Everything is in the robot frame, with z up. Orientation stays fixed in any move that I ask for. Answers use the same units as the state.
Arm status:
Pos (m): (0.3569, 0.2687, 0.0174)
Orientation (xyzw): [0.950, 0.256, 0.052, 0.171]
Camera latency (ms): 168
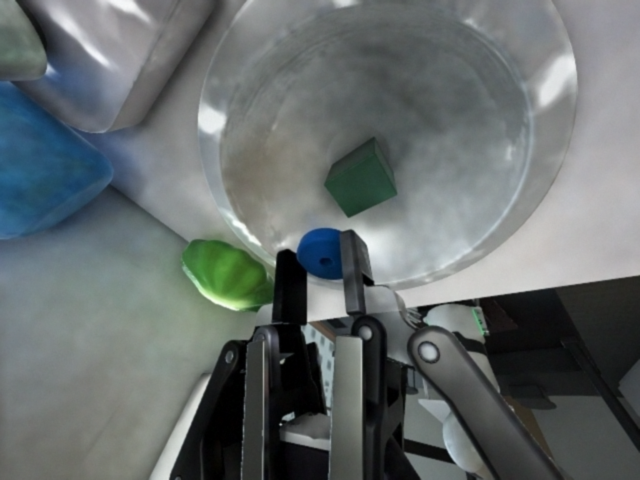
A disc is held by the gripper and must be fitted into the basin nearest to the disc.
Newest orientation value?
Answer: [0.950, 0.256, 0.052, 0.171]
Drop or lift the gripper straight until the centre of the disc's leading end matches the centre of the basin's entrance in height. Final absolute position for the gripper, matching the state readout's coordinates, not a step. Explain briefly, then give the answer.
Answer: Now at (0.3569, 0.2687, 0.0174)
Move by (0.0000, 0.0000, -0.0095)
x: 0.3569 + 0.0000 = 0.3569
y: 0.2687 + 0.0000 = 0.2687
z: 0.0174 - 0.0095 = 0.0079
So: (0.3569, 0.2687, 0.0079)
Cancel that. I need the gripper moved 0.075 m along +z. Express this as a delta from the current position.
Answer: (0.0000, 0.0000, 0.0750)
